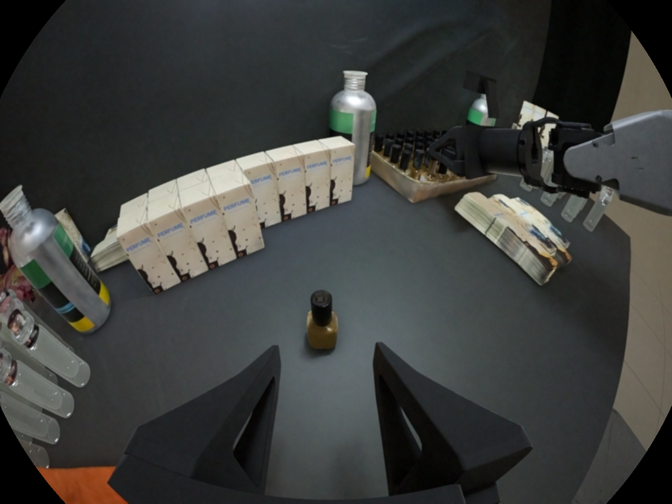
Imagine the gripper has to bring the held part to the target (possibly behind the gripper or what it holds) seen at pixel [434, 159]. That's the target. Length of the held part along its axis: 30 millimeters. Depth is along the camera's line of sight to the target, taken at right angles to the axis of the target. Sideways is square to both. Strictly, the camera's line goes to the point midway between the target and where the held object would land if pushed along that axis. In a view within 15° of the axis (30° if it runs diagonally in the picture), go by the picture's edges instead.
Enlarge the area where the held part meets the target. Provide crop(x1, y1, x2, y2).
crop(400, 110, 500, 210)
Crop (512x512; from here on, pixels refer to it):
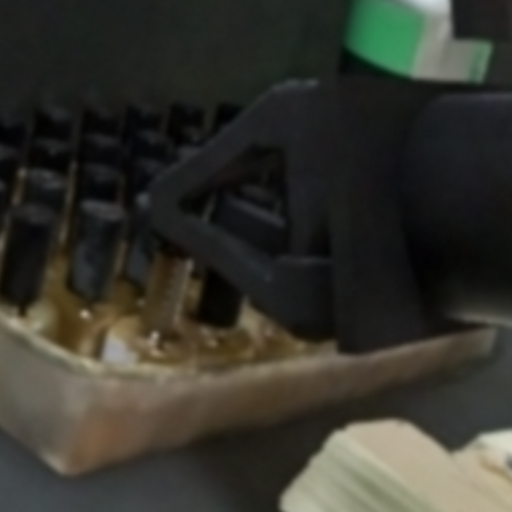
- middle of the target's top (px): [174, 252]
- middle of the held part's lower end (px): [171, 239]
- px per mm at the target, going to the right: 3.2
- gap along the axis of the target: 4 mm
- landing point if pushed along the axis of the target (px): [168, 249]
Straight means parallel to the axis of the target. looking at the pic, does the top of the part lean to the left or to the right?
right
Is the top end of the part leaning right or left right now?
Right
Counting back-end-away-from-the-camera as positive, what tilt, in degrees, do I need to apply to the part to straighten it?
5 degrees
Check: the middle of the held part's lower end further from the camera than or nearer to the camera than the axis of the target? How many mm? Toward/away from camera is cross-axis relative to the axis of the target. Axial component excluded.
Unclear from this view: probably between 7 mm nearer and 4 mm further. A closer look or another angle would help.
